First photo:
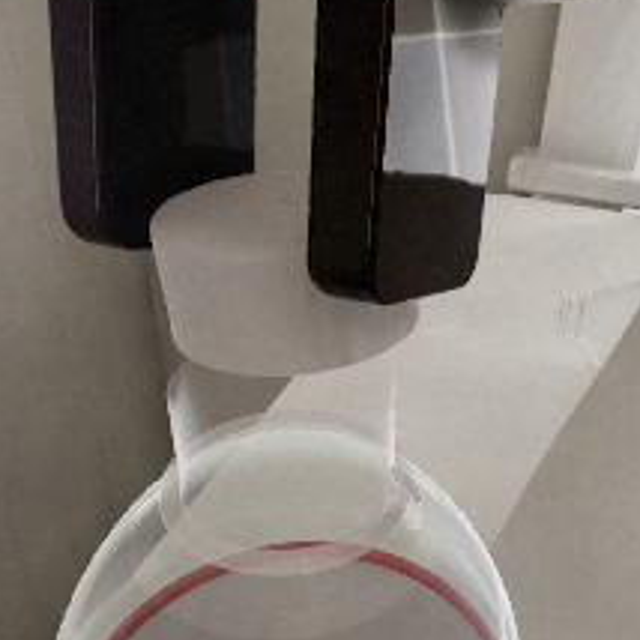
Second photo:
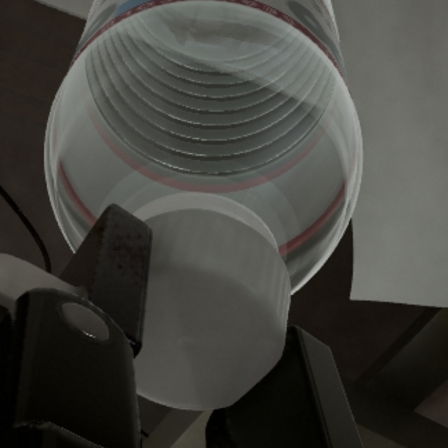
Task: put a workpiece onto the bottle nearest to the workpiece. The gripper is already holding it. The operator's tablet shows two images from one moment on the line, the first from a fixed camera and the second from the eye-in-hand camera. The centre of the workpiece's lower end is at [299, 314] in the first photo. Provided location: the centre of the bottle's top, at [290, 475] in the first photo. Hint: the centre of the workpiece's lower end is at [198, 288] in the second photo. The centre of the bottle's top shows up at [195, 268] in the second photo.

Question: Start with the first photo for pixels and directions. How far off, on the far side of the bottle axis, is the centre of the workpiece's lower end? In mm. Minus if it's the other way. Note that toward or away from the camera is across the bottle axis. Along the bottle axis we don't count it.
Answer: 8.3
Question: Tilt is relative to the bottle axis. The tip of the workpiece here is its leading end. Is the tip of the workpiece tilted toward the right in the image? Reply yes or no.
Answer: yes
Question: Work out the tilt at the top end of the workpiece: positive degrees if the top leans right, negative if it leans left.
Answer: -6°
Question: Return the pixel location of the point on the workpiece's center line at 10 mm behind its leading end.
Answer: [287, 229]
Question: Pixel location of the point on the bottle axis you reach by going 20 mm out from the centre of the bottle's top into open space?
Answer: [283, 321]
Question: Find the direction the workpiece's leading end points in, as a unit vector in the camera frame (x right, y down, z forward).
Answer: [0.01, 0.83, 0.55]
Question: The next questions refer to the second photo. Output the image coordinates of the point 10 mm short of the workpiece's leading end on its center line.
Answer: [188, 330]
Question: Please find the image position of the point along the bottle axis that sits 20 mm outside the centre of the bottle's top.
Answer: [189, 345]
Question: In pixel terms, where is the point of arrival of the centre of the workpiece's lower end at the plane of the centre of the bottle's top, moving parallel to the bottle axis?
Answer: [203, 227]
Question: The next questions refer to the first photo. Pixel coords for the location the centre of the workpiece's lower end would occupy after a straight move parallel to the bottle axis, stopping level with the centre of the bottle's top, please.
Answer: [303, 434]
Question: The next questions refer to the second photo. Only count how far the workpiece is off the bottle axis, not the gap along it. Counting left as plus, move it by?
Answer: 0.7 mm
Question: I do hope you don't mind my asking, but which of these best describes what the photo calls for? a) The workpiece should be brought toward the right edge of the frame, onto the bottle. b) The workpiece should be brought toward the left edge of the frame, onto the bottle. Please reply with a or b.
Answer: b
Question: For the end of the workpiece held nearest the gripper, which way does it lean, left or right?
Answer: left
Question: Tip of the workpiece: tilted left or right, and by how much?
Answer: Right by 6°
